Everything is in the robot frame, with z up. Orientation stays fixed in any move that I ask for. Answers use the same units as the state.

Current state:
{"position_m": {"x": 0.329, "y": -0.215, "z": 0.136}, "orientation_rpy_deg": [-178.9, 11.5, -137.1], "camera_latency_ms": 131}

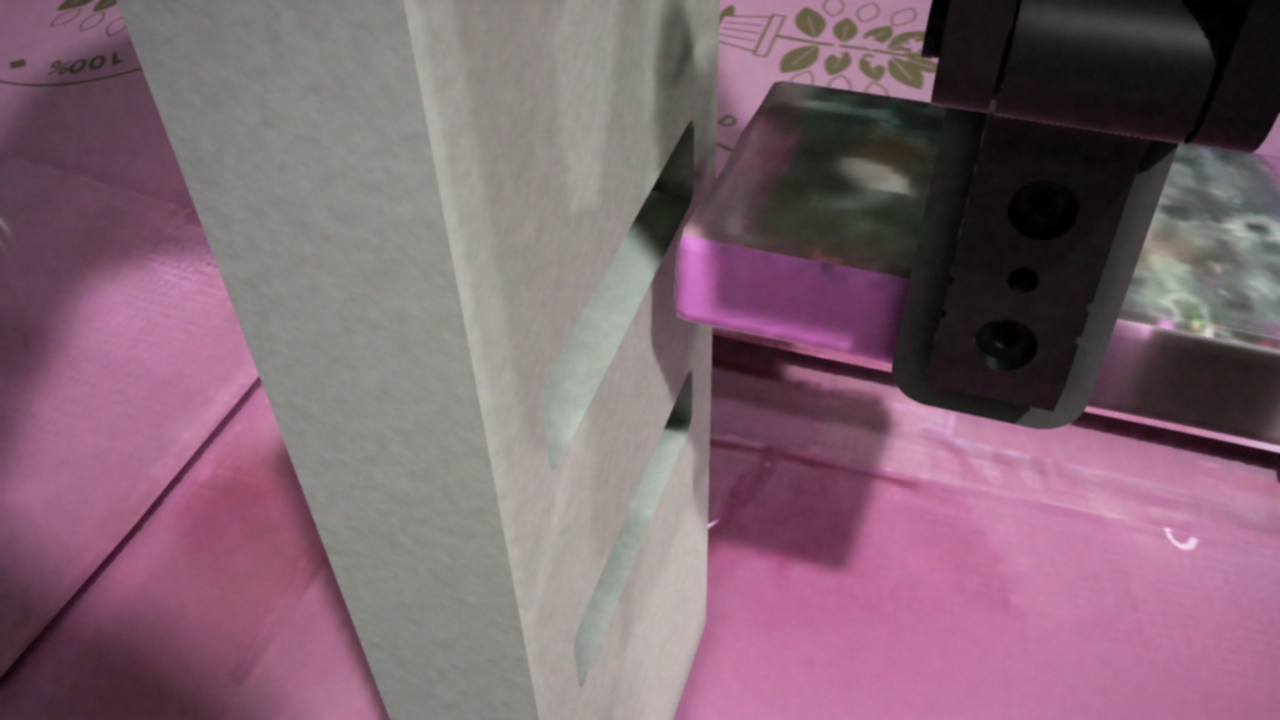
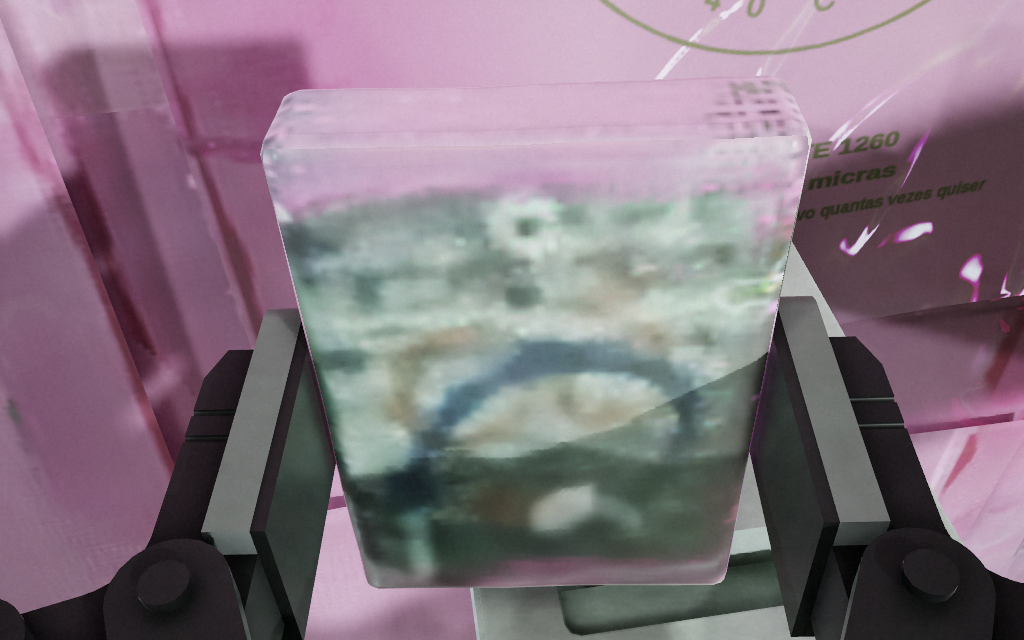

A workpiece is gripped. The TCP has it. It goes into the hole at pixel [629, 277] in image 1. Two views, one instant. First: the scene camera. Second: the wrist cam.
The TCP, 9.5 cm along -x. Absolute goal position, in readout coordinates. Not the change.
{"x": 0.234, "y": -0.215, "z": 0.136}
